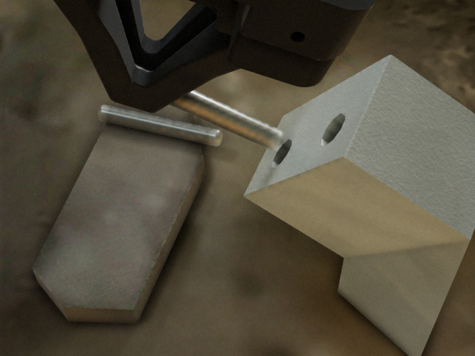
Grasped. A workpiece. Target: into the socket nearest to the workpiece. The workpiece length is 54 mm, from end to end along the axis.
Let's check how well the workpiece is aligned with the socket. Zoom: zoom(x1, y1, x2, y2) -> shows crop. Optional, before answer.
zoom(190, 80, 330, 220)
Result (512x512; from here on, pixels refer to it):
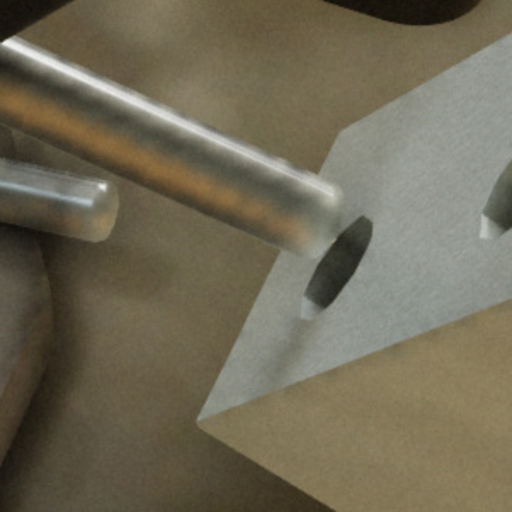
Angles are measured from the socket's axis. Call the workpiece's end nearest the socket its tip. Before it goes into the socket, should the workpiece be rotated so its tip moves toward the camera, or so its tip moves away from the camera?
It should be rotated so its tip moves toward the camera.
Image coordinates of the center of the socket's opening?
(336, 267)
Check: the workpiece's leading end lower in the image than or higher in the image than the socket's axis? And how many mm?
2.7 mm higher
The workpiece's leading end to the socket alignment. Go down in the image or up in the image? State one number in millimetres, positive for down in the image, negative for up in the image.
+2.7
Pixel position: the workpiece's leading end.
(330, 226)
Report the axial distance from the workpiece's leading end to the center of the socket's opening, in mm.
1.9
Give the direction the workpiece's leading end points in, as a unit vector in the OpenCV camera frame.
[0.87, 0.37, 0.33]
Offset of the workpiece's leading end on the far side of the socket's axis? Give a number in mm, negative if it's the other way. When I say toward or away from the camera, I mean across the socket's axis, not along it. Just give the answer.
+2.1
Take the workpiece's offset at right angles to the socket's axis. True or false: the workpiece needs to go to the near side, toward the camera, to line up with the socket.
True
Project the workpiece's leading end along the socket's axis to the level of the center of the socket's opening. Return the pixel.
(347, 237)
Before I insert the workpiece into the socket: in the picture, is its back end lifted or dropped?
Dropped
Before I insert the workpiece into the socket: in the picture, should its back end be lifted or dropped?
Lifted
